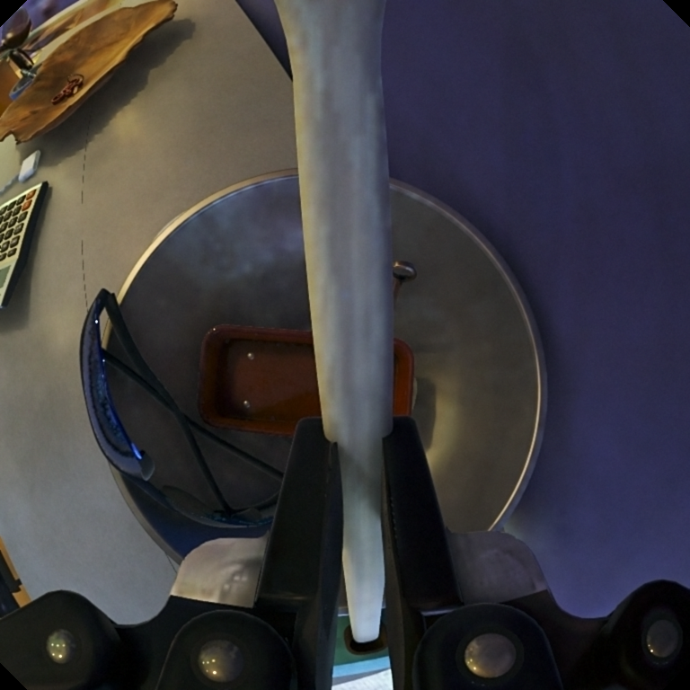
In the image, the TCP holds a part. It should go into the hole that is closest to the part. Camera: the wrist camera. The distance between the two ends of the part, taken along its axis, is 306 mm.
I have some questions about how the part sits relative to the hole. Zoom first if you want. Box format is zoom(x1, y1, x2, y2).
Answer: zoom(320, 580, 420, 680)
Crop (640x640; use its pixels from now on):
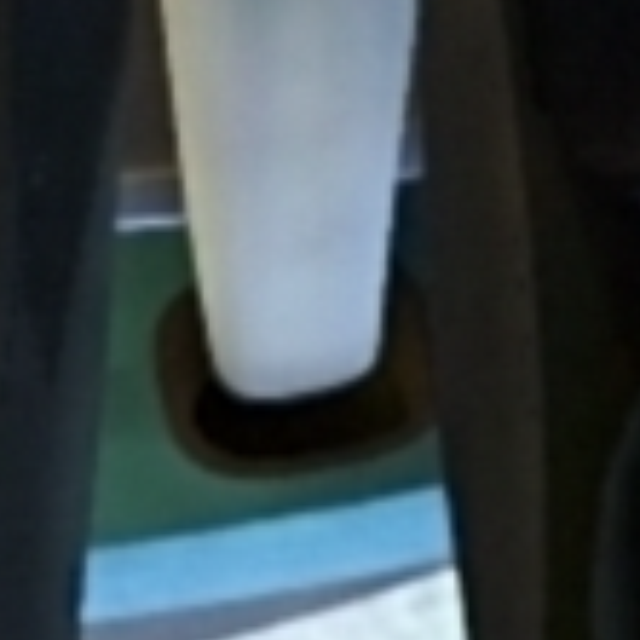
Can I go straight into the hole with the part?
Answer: Yes. It's lined up and straight, so push it straight in.
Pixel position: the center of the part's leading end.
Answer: (293, 343)
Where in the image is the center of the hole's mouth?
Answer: (300, 364)
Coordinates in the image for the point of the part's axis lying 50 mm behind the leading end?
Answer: (278, 75)
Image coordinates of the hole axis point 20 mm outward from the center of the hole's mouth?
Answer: (299, 285)
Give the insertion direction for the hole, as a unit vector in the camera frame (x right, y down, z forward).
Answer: [0.05, 0.92, 0.38]
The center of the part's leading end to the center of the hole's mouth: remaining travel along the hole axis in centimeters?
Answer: 0.09 cm
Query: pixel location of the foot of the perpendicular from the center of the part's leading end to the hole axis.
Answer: (300, 361)
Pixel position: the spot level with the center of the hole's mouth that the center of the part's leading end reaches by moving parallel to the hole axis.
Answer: (293, 346)
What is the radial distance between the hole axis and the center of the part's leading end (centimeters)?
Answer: 0.16 cm
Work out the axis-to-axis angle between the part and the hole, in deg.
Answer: 1°
